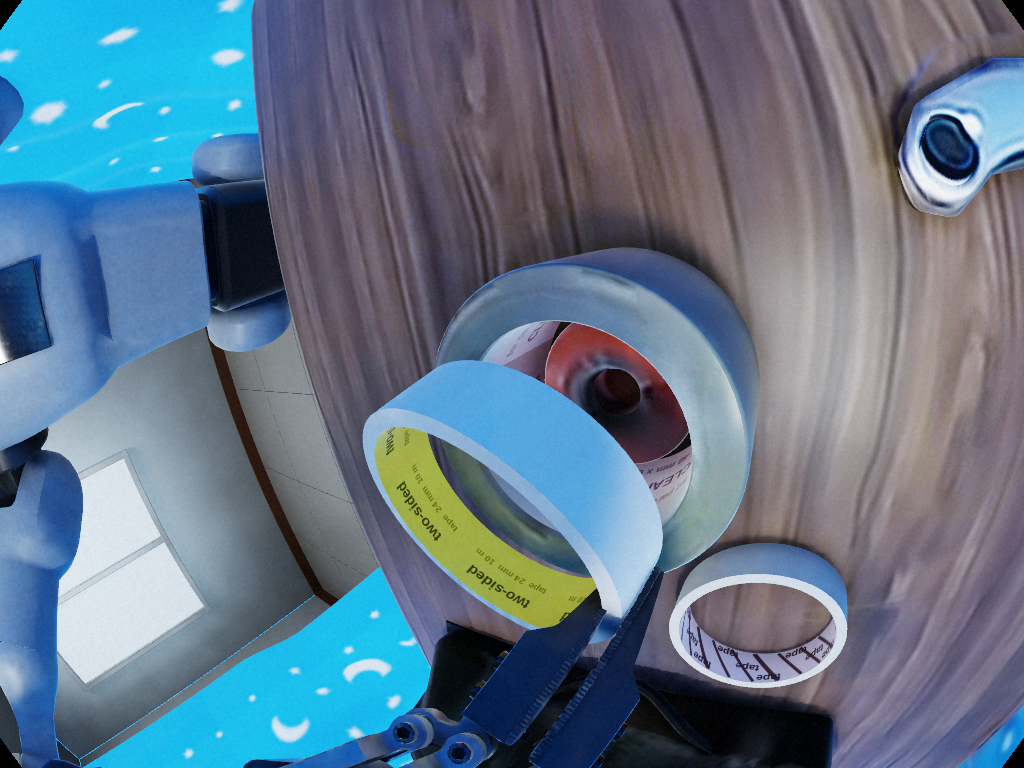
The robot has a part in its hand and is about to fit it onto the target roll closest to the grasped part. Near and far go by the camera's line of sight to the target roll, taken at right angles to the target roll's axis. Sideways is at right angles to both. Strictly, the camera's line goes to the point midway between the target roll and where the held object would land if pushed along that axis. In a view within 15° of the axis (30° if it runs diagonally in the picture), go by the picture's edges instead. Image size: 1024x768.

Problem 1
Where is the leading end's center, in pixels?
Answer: (522, 491)
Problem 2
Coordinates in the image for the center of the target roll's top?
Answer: (565, 447)
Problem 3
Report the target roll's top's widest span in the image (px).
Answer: 347
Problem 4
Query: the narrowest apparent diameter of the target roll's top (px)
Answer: 282
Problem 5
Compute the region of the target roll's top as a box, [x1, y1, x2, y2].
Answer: [431, 266, 747, 580]
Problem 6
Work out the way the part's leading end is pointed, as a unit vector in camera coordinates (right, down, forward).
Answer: [0.59, -0.51, 0.62]
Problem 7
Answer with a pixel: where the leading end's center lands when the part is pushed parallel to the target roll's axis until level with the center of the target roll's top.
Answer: (544, 469)
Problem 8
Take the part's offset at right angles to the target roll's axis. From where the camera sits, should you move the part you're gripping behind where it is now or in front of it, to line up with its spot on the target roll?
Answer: In front
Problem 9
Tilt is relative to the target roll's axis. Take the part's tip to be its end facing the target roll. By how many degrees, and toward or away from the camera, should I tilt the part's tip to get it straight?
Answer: 13 degrees, away from the camera.
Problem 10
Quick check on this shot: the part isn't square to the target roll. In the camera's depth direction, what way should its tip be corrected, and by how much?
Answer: Away from the camera, 13°
